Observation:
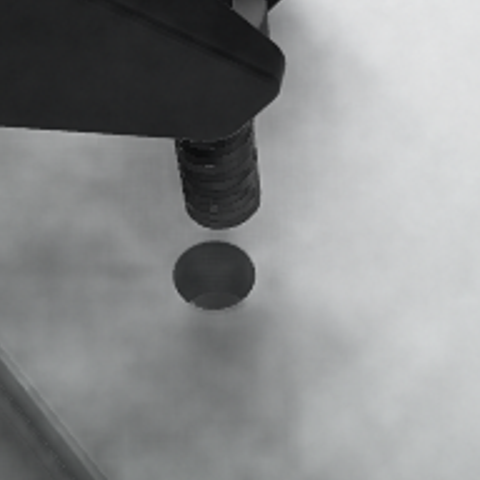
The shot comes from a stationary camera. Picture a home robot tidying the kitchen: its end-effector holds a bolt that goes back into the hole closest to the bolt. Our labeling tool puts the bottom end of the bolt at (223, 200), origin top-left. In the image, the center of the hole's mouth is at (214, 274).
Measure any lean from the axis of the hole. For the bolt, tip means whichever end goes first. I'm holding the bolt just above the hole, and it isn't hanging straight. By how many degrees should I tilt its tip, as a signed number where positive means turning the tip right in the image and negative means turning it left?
-3.3°
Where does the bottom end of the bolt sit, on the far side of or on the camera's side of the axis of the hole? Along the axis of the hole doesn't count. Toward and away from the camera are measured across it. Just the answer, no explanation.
Far side
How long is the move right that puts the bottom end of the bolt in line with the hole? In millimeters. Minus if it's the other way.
-1.4
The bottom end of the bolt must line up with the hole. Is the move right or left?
Left
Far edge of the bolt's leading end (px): (221, 170)
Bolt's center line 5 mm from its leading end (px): (219, 170)
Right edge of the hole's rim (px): (254, 272)
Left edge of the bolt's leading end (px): (185, 203)
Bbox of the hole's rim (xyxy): [174, 241, 254, 308]
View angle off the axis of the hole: 34.7°
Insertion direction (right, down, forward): [0.05, 0.67, 0.74]
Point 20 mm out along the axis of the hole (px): (207, 158)
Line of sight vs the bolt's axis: 38.5°
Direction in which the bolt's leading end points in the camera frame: [0.11, 0.68, 0.73]
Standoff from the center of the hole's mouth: 9.1 mm
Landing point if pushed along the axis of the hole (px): (225, 250)
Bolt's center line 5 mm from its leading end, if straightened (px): (222, 171)
